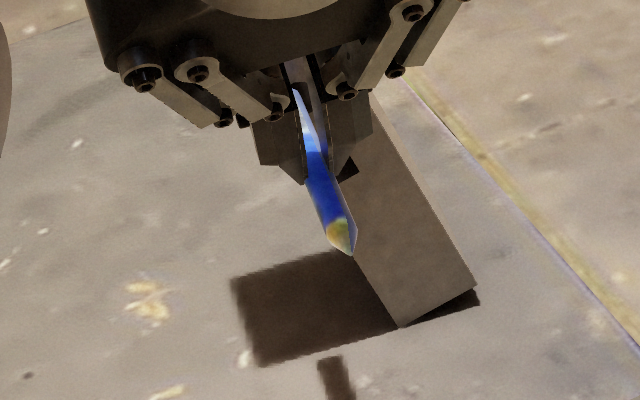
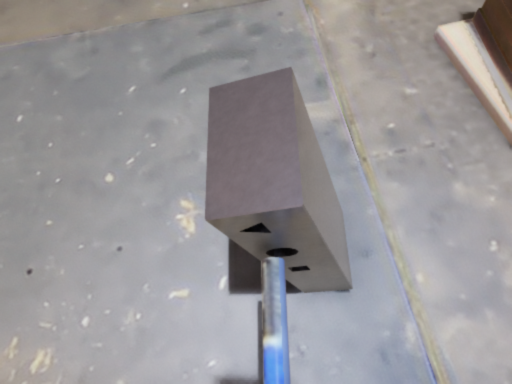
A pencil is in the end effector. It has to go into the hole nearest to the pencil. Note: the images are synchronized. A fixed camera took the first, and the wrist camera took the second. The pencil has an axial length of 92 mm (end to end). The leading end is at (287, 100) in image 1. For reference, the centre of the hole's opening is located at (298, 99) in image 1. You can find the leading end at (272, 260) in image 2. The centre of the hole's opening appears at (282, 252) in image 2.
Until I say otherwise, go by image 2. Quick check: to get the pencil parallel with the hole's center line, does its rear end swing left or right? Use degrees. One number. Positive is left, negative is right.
0
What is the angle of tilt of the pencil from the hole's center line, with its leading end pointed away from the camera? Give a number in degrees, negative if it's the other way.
+5
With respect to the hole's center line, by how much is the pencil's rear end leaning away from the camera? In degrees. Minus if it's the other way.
-5
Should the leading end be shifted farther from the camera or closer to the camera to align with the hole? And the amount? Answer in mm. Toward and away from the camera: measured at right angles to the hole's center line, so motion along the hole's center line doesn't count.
3.2 mm farther
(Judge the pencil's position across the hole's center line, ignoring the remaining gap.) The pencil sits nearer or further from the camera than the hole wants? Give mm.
Nearer, 3.2 mm.
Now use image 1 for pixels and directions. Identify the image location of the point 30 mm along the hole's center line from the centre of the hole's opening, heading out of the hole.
(320, 152)
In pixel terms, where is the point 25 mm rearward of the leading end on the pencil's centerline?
(303, 139)
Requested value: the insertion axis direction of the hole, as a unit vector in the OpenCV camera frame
[-0.22, -0.53, 0.82]
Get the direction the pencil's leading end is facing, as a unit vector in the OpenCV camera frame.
[-0.19, -0.47, 0.86]
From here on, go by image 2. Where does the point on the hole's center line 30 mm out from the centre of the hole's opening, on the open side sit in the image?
(286, 339)
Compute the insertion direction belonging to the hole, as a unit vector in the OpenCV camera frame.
[-0.03, -0.91, 0.42]
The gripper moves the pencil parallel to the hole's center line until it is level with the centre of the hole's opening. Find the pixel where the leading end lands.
(272, 250)
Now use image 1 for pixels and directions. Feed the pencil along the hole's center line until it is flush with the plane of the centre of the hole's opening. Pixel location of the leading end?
(284, 94)
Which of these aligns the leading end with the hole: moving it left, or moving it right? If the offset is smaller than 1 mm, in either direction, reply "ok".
Right
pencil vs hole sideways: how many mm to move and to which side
3.1 mm, right
